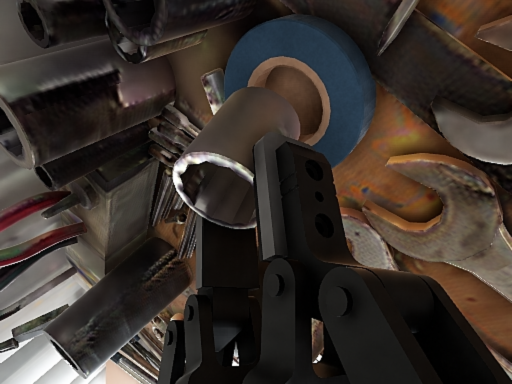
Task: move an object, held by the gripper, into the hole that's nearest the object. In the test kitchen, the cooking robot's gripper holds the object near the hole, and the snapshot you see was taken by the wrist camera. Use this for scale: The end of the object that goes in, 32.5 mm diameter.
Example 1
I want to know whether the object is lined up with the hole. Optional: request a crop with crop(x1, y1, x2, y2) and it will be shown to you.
crop(120, 10, 350, 240)
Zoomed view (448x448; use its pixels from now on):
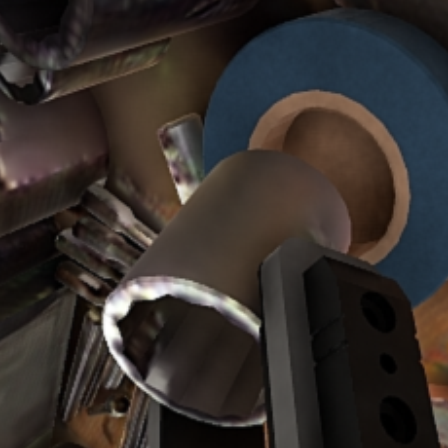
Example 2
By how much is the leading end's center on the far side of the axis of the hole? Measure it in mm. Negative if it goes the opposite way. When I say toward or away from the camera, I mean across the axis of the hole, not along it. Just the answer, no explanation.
1
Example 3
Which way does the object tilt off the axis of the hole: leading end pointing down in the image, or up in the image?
up
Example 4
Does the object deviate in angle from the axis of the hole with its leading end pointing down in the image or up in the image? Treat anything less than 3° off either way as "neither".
up
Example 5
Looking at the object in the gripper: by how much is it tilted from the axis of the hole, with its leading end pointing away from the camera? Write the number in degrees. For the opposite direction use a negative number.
3
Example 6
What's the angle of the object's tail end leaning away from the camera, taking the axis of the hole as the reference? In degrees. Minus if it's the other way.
-3
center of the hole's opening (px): (322, 188)
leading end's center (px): (274, 222)
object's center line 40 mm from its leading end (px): (194, 359)
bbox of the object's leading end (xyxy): [201, 148, 351, 284]
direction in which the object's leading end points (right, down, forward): [0.34, -0.70, 0.63]
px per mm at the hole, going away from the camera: 3.7
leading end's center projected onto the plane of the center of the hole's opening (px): (321, 190)
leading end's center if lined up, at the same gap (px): (275, 219)
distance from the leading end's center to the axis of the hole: 1 mm
